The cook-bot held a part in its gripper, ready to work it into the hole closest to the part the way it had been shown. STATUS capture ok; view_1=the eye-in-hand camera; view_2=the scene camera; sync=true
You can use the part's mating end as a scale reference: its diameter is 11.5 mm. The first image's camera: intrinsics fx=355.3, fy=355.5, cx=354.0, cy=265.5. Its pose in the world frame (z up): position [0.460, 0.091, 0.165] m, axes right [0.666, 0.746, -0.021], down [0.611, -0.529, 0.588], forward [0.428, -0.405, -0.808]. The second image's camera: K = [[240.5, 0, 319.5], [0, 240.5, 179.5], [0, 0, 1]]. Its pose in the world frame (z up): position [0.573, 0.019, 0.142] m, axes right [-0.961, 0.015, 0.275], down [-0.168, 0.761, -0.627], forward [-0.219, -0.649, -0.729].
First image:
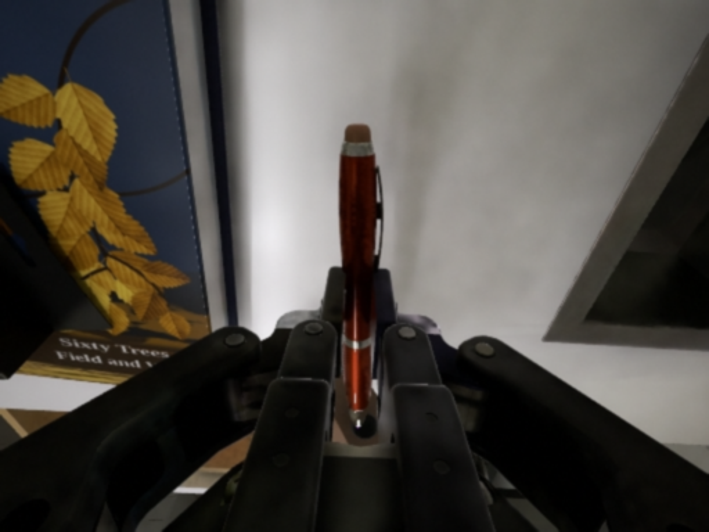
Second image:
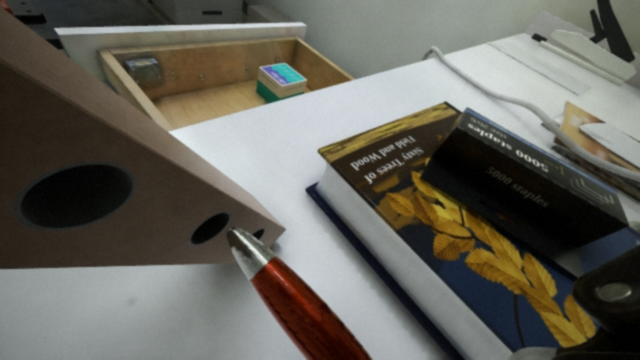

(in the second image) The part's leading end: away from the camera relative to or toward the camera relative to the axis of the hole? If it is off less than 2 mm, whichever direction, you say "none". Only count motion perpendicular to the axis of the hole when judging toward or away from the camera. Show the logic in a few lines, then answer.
The second image: leading end at (230, 230), hole at (211, 228)
The first image: leading end at (358, 423), hole at (364, 425)
Let g be the gap along the axis, d the offset away from the second image's camera, and s the offset to the right in the second image
s ≈ 3.8 mm
In the second image it looks 4.0 mm out along the axis: 0.91 g + 0.42 d - 0.01 s = 4.0
In the first image it looks 0.6 mm out along the axis: 0.5 g + 0.83 d - 0.27 s = 0.6
Solving: g = 4.9 mm, d = -1.0 mm
So: none
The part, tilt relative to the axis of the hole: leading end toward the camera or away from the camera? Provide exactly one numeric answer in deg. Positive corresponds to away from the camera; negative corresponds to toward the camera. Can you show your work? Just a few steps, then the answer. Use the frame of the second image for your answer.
If it were straight, the part would be seen about 68° from end-on
It's seen about 75° from end-on
Its tail end leans 75 - 68 = 7° away from the camera, so its leading end points toward the camera
So: -7
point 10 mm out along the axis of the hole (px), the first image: (365, 414)
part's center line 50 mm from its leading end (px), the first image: (357, 344)
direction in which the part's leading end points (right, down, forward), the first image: [0.01, 0.87, 0.49]
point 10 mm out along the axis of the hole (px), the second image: (231, 252)
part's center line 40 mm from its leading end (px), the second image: (323, 336)
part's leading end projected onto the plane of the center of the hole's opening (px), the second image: (220, 219)
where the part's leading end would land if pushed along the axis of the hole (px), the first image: (358, 429)
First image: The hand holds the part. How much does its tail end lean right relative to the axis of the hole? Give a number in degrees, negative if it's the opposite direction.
-1
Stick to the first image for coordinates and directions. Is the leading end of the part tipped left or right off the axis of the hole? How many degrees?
right, 1°
